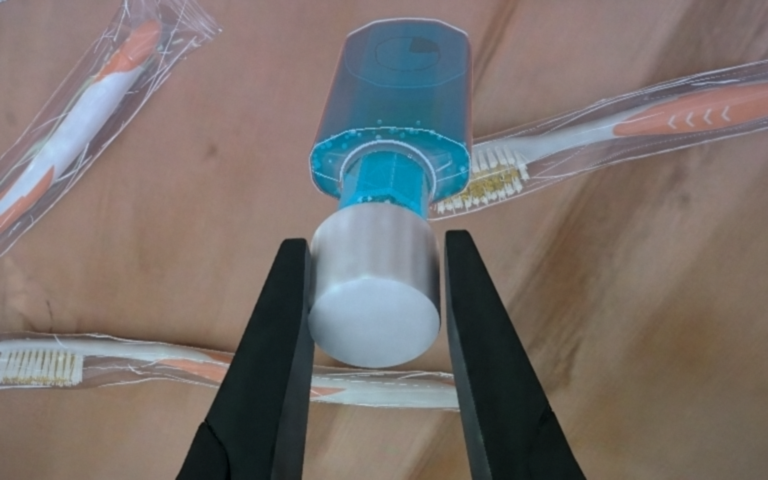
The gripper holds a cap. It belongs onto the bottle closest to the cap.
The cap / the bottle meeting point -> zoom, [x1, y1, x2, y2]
[240, 60, 530, 350]
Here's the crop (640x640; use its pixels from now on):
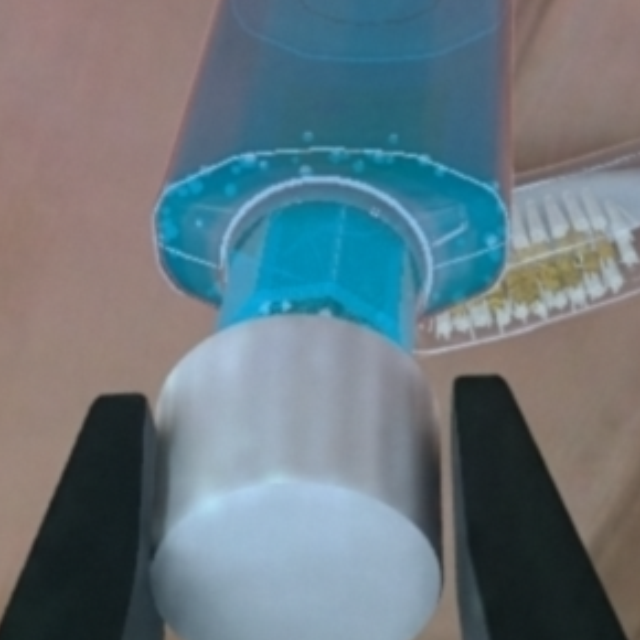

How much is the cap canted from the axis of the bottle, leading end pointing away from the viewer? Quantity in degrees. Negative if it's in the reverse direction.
-6

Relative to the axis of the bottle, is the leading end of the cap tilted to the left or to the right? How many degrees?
Left, 5°

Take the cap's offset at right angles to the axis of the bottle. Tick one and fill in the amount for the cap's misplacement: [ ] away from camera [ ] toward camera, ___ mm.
Toward camera, 4.6 mm

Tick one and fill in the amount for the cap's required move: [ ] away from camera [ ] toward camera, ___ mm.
Away from camera, 4.6 mm

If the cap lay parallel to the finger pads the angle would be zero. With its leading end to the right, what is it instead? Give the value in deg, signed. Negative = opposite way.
0

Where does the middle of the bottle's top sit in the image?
(312, 365)

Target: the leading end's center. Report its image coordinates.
(298, 421)

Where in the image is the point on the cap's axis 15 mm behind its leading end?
(296, 556)

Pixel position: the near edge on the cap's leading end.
(316, 311)

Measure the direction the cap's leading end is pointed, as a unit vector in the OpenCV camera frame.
[0.00, -0.67, 0.74]

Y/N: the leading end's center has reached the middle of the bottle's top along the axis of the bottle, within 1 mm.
No

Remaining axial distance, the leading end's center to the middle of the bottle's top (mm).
14.7 mm

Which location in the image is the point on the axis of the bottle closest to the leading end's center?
(296, 466)

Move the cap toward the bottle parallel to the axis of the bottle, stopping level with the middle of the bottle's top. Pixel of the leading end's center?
(313, 322)

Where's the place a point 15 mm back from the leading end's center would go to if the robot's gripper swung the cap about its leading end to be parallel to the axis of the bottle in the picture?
(279, 539)
